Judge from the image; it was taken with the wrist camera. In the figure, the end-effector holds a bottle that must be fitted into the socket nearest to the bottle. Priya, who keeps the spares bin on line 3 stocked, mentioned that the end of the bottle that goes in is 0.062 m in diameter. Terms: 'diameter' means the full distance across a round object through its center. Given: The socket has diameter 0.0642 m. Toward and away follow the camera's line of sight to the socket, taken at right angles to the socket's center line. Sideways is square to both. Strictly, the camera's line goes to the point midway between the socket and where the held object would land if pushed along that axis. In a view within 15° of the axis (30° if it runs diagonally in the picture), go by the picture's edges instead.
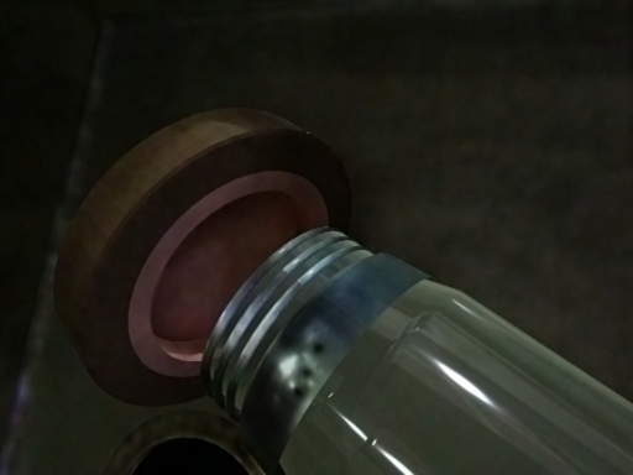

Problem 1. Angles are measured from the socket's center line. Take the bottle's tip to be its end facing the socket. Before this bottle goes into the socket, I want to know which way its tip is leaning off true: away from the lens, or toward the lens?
Toward the lens

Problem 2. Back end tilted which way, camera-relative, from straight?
Away from the camera.

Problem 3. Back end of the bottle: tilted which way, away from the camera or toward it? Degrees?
Away from the camera, 8.0°
